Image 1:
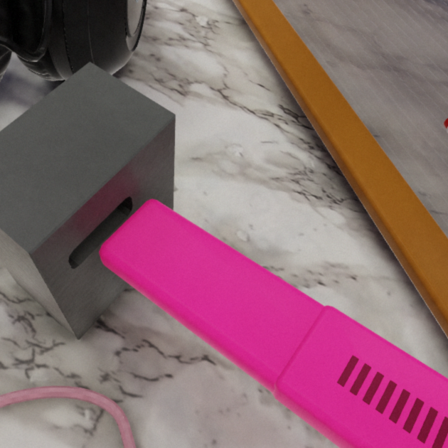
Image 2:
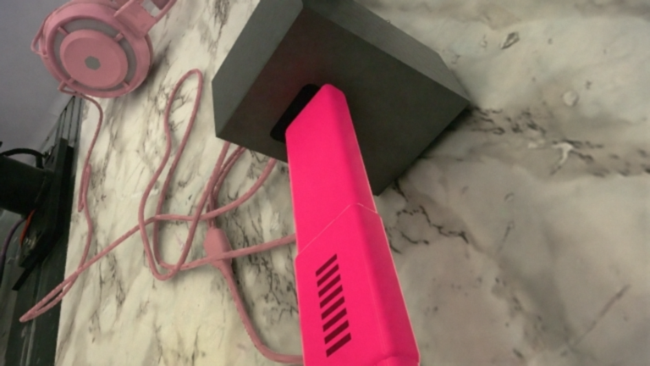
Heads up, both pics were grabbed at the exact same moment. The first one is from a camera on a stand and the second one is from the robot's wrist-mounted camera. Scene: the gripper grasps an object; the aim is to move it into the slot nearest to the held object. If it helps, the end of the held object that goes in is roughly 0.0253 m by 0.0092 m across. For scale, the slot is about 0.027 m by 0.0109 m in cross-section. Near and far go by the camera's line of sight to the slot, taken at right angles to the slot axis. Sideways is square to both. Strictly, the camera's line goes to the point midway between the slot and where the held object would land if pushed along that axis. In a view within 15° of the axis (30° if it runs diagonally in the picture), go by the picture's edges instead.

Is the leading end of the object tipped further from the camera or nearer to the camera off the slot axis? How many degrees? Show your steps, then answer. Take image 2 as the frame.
Leading end at (313, 110)
50 mm back along its center line: (332, 212)
If it were straight, that would be at (346, 218)
The difference has a component of 9.4 px nearer to the camera
At about 2.27 px/mm, that's 9.4 / 2.27 = 4.1 mm
Its rear end leans asin(4.1 / 50) = 5° that way, so its leading end points further from the camera
Final answer: 5° further
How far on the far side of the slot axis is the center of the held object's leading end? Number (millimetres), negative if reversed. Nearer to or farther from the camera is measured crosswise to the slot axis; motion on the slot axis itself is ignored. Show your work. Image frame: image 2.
Image 2: leading end at (313, 110), slot at (298, 115)
Image 1: leading end at (125, 227), slot at (102, 232)
Let g be the gap along the axis, d the offset away from image 2's camera, and s the offset to the right in image 2
s ≈ 5.5 mm
In image 2 it looks -0.2 mm out along the axis: 0.63 g + 0.78 d - 0.02 s = -0.2
In image 1 it looks 4.6 mm out along the axis: 0.92 g + 0.19 d + 0.34 s = 4.6
Solving: g = 3.6 mm, d = -3.0 mm
Final answer: -3.0
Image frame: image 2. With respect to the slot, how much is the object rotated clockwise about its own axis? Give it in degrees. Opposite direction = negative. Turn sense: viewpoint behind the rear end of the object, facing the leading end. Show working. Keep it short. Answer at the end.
Across its leading end, its midline runs from (293, 134) to (335, 85)
Matched to the slot, that would run from (295, 135) to (333, 84)
So it's rolled about 4° clockwise
Final answer: 4
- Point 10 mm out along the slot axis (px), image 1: (127, 251)
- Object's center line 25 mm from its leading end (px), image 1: (190, 272)
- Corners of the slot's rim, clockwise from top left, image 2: (307, 81), (332, 93), (291, 146), (266, 136)
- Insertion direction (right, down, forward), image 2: [-0.20, -0.70, 0.68]
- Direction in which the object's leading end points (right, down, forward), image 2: [-0.12, -0.66, 0.74]
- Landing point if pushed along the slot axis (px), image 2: (311, 104)
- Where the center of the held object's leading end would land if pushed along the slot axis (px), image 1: (116, 221)
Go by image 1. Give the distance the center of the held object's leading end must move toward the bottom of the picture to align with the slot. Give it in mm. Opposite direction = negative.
5.3
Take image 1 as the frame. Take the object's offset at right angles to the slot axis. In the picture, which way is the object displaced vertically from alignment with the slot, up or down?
Up
